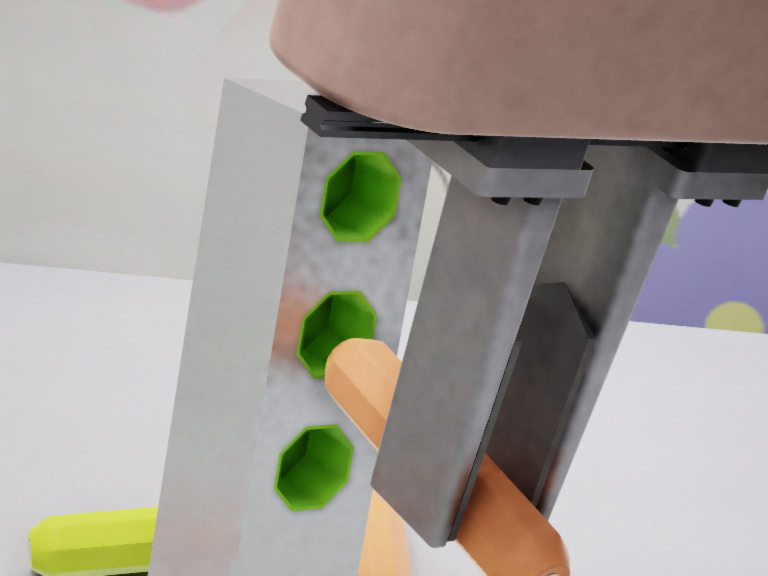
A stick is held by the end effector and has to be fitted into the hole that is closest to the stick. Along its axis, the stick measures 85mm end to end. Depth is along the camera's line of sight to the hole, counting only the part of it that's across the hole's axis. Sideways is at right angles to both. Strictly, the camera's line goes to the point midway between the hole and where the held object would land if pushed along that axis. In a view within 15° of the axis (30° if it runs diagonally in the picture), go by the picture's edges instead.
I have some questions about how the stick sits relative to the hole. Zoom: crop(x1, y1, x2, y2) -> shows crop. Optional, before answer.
crop(200, 220, 420, 440)
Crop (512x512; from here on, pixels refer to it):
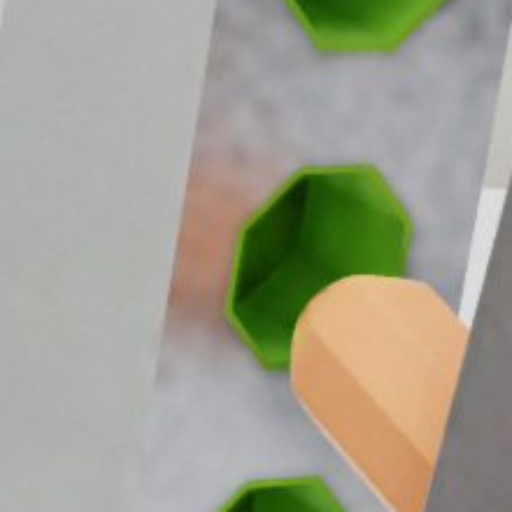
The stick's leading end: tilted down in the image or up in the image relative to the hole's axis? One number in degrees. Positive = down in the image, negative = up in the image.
-13.3
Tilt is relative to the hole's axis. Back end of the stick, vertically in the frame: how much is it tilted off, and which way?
13.3°, down
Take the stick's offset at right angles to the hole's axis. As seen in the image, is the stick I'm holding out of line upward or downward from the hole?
downward
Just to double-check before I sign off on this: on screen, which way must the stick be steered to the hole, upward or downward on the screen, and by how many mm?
Upward, 3.5 mm
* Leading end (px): (340, 320)
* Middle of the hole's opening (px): (319, 267)
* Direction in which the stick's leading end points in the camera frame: [-0.51, -0.54, 0.67]
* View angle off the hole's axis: 40.5°
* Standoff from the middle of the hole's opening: 6.1 mm
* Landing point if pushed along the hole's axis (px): (306, 299)
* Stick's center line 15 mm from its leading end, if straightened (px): (426, 370)
